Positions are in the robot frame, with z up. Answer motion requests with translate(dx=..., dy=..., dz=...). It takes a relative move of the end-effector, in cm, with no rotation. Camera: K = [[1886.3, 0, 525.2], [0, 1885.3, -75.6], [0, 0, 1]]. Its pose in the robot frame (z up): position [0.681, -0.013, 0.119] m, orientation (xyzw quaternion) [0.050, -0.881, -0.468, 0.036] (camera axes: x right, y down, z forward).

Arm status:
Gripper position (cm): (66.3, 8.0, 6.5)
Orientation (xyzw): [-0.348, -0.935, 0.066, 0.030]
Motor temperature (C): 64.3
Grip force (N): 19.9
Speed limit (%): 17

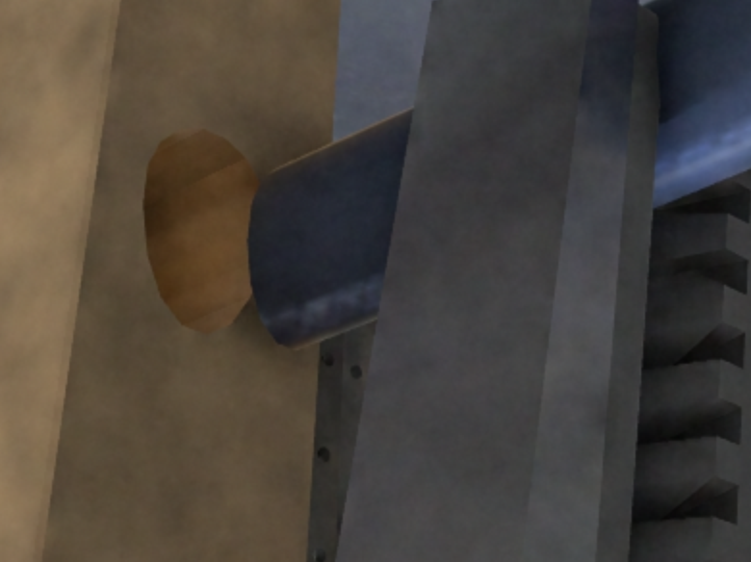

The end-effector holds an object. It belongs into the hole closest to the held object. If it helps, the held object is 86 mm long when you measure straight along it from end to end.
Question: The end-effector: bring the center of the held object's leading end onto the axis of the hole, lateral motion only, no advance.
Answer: translate(dx=0.5, dy=-0.4, dz=-0.1)
